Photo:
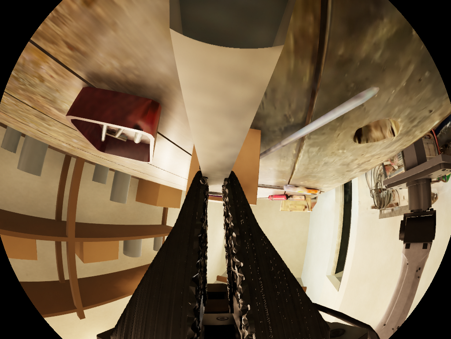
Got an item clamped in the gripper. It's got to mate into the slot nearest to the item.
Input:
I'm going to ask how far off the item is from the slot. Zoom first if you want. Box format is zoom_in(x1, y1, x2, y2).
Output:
zoom_in(160, 150, 260, 250)
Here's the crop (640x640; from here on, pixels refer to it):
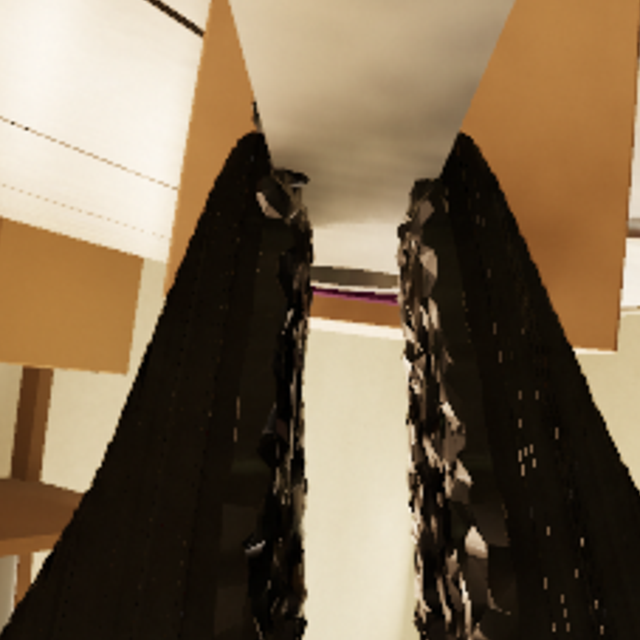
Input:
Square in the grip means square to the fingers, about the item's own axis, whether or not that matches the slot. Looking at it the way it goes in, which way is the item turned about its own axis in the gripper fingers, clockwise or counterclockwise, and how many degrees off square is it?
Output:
5.6° clockwise
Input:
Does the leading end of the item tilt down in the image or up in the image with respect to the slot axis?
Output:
Down
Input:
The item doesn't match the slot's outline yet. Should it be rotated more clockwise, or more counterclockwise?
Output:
It should be rotated more clockwise.
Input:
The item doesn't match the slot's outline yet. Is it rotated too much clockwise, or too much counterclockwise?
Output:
It's rotated too much counterclockwise.
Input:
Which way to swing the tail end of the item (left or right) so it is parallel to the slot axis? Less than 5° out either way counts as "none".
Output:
none
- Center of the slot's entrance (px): (401, 270)
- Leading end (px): (349, 265)
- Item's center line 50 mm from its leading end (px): (357, 163)
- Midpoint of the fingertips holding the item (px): (355, 153)
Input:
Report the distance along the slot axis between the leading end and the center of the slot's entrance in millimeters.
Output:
Hard to tell when looking along the axis: about 0 to 6 mm. A side view would settle it.
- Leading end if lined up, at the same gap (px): (403, 266)
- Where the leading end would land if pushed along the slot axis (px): (349, 268)
